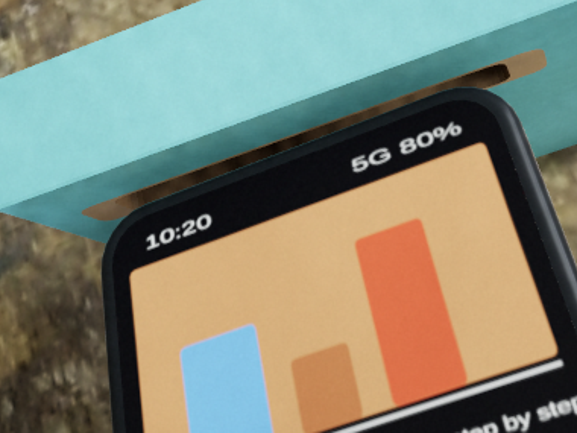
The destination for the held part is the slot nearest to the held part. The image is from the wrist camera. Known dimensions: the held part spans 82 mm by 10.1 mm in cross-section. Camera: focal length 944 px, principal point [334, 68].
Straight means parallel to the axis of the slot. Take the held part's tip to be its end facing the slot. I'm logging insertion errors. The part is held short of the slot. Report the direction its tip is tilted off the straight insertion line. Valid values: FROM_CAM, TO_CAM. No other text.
FROM_CAM

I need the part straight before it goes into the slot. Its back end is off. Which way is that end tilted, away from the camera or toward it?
Toward the camera.

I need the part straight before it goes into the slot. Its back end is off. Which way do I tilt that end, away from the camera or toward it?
Away from the camera.

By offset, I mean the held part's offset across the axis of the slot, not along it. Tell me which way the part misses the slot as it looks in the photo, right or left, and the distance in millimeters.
Left, 3 millimeters

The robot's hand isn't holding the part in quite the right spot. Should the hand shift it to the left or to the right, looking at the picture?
It should shift it to the right.

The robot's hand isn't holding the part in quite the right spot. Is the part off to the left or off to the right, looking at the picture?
It's off to the left.

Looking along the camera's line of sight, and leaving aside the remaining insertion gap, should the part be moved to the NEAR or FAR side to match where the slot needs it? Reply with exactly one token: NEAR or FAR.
FAR

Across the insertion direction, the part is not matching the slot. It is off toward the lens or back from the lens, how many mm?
Toward the lens, 8 mm.

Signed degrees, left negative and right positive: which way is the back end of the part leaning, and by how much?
-2°
